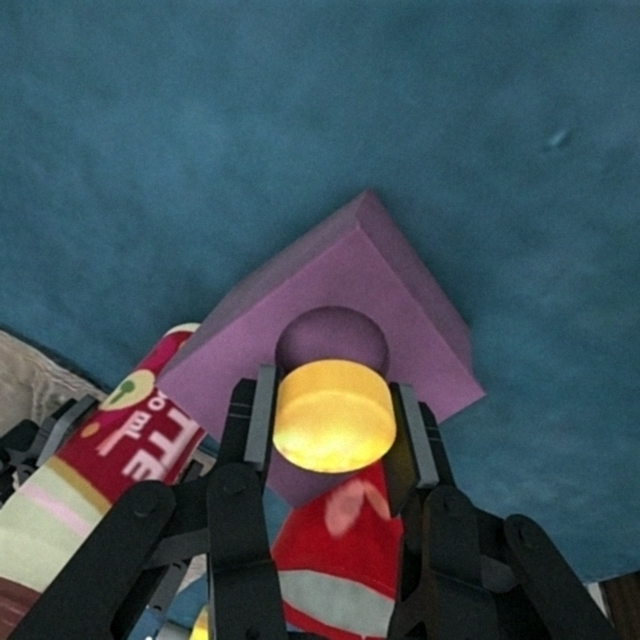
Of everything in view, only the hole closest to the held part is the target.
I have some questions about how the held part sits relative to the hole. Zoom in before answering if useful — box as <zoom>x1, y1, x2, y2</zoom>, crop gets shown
<zoom>220, 250, 440, 470</zoom>
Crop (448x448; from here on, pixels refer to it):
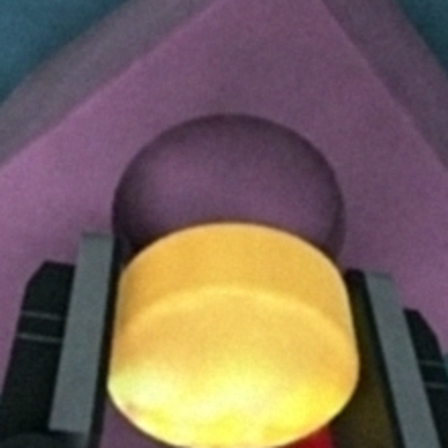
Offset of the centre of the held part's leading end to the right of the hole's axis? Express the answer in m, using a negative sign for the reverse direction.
-0.0010
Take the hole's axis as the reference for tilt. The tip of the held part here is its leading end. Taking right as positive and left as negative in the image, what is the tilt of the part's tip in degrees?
2°
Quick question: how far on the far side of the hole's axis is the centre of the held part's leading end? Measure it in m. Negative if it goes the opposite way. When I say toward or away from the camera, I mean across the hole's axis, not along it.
+0.0039
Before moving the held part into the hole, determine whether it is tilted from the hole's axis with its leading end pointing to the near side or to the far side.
Near side
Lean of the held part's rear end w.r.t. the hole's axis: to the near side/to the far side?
Far side
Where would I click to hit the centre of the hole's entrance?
[229, 223]
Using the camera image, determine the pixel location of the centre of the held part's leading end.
[231, 300]
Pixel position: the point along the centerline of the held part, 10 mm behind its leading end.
[233, 349]
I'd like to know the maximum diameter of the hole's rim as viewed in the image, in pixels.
236
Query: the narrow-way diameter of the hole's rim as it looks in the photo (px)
208
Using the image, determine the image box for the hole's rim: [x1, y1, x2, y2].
[110, 113, 346, 323]
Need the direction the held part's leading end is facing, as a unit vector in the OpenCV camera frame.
[-0.01, -0.60, 0.80]
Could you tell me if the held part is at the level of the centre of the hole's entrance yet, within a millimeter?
No
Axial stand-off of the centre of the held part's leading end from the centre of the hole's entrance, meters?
0.0195 m
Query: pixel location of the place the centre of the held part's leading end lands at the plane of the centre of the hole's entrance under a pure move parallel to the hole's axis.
[226, 242]
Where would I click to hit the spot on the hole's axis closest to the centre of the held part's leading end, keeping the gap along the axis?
[235, 280]
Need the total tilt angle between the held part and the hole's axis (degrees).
14
